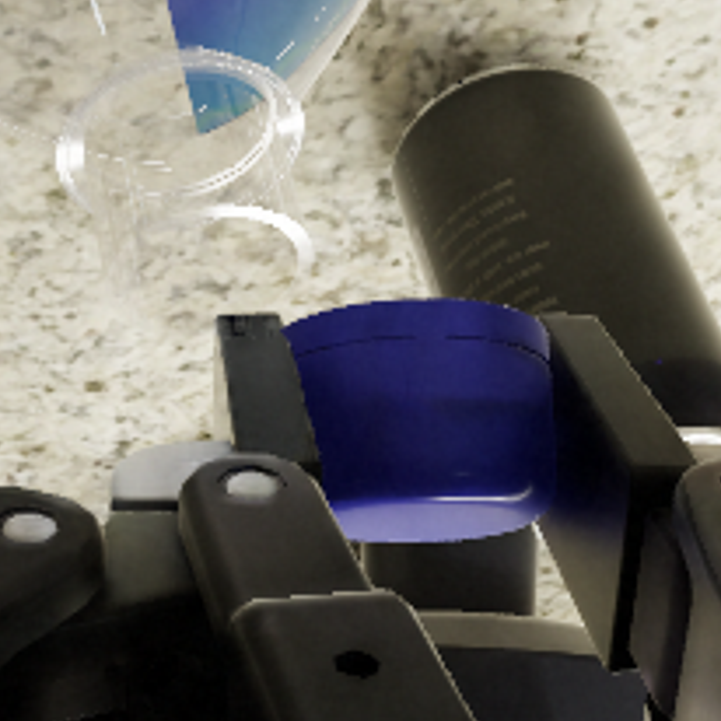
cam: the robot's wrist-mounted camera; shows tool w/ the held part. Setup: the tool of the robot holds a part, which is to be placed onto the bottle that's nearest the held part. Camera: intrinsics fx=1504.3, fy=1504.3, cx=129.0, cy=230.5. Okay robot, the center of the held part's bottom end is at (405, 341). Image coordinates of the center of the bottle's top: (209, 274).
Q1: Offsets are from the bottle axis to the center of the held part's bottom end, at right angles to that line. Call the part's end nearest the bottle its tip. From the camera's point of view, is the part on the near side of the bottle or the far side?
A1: The near side.

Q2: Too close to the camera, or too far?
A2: Too close.

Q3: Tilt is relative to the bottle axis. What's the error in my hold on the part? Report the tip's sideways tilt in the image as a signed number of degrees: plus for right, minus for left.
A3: 12°

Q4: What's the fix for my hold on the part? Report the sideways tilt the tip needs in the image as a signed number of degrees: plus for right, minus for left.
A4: -12°

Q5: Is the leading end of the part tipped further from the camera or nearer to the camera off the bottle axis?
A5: Nearer

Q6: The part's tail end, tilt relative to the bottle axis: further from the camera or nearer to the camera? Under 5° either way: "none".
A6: Further
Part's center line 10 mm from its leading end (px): (411, 430)
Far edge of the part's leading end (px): (416, 377)
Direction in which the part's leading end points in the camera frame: [0.01, -0.93, 0.37]
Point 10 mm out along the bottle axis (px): (225, 342)
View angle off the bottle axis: 53°
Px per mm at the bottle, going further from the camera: 5.1
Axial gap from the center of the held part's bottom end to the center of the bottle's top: 17.6 mm
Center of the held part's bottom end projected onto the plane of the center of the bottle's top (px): (366, 219)
